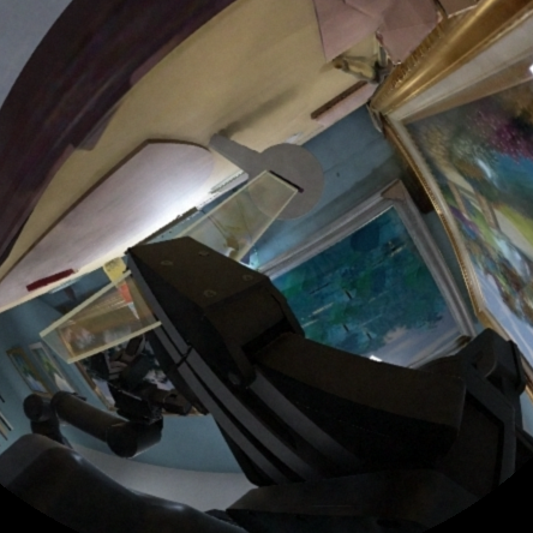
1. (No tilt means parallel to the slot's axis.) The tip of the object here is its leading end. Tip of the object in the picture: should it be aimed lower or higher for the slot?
lower
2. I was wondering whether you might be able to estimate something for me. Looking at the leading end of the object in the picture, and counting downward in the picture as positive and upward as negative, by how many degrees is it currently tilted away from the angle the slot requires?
-14°
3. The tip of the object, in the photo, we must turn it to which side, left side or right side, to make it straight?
left
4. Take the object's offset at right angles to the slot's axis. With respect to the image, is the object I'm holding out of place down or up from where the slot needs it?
up
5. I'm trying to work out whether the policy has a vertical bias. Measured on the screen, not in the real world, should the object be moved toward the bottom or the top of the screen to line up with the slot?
Bottom
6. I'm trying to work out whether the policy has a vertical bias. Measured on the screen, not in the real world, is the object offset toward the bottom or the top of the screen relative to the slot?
Top
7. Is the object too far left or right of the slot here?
left
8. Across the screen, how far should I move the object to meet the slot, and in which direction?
2 mm to the right
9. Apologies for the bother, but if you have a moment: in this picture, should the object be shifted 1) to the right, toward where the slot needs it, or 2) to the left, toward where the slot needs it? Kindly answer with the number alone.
1
